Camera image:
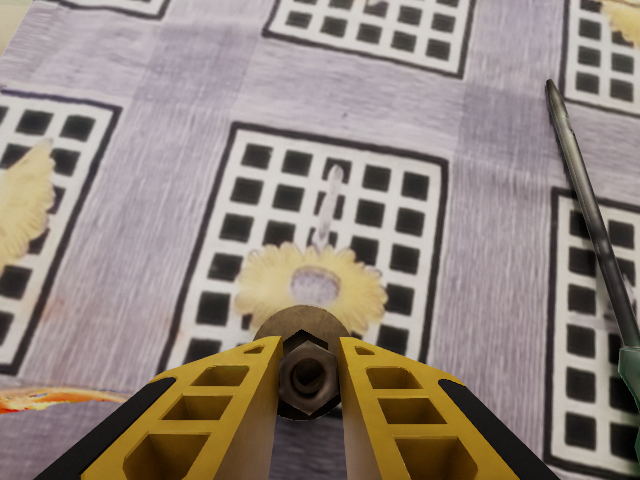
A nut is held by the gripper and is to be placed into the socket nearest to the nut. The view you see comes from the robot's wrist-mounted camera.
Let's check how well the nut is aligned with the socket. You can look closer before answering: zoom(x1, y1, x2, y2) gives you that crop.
zoom(210, 290, 370, 450)
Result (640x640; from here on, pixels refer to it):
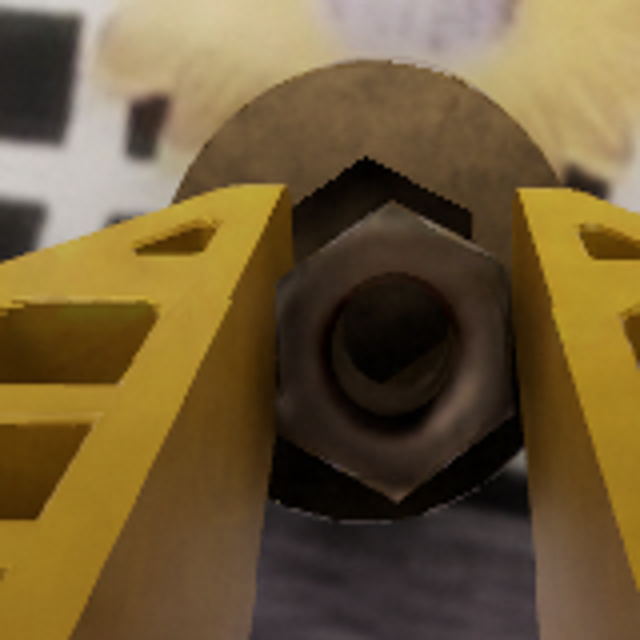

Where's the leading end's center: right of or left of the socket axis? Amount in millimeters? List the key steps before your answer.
Leading end at [395, 325], socket at [369, 283]
Gap along the axis ≈ 2.4 mm
Pushed straight in, it lands at [396, 318]
Its miss has a component of 27.3 px right
Scale that way ≈ 10.95 px/mm
Offset = 27.3 / 10.95 = 2.5 mm
Answer: 2.5 mm right

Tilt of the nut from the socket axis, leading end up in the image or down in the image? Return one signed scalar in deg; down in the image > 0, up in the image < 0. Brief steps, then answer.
Leading end at [395, 325]
10 mm back along its center line: [392, 343]
If it were straight, that would be at [393, 359]
The difference has a component of 16.0 px up in the image
At about 13.57 px/mm, that's 16.0 / 13.57 = 1.2 mm
Its rear end leans asin(1.2 / 10) = 7° that way, so its leading end points down in the image
Answer: 7

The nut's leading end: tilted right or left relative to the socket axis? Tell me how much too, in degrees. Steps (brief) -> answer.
Leading end at [395, 325]
10 mm back along its center line: [392, 343]
If it were straight, that would be at [393, 359]
The difference has a component of 0.5 px left
At about 12.51 px/mm, that's 0.5 / 12.51 = 0.0 mm
Its rear end leans asin(0.0 / 10) = 0° that way
Answer: 0 degrees

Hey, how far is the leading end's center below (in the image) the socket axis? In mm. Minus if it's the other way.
3.0

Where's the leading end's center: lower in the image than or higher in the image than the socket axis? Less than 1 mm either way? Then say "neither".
lower

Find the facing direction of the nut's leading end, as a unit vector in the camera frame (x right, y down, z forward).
[-0.02, 0.32, 0.95]

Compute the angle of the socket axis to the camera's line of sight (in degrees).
12
